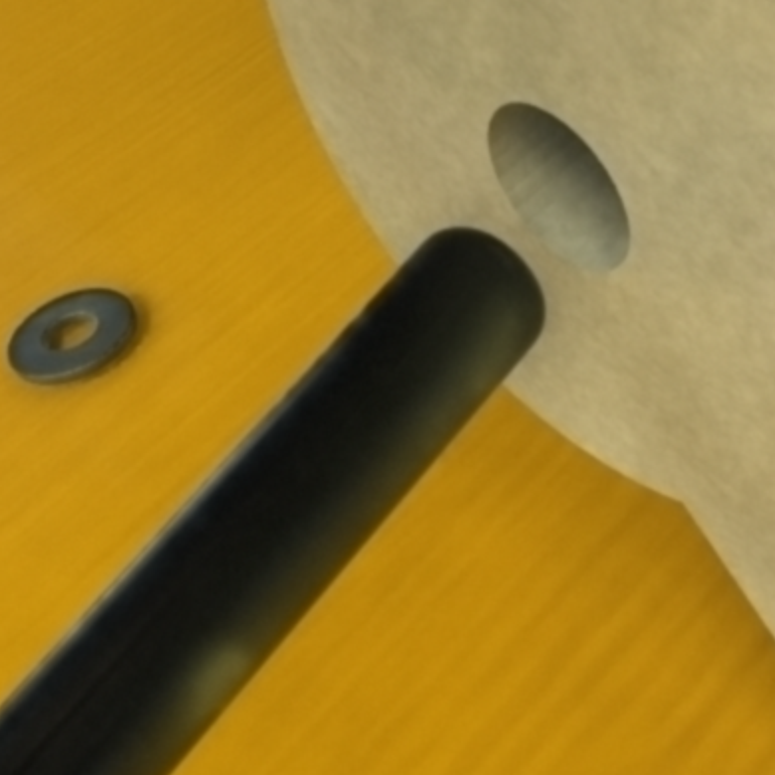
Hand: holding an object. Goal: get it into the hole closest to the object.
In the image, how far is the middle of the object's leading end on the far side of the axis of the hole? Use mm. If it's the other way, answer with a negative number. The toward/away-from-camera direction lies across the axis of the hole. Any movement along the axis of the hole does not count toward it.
+2.5
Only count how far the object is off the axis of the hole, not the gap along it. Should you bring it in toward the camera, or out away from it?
In toward the camera
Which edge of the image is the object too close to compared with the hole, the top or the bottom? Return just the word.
bottom
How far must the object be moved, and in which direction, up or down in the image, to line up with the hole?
1.5 mm up
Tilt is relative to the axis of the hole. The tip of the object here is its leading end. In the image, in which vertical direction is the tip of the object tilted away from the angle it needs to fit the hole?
Up
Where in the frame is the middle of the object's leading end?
[504, 265]
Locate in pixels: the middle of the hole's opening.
[557, 190]
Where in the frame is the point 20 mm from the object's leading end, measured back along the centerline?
[318, 477]
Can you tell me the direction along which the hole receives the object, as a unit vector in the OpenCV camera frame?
[0.64, -0.67, 0.37]
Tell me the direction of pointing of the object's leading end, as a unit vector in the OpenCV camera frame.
[0.56, -0.76, 0.33]
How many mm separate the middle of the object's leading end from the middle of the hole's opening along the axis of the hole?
5.5 mm
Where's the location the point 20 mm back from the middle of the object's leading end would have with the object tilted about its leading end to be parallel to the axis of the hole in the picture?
[287, 446]
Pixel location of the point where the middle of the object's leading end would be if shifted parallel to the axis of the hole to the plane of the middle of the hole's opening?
[558, 220]
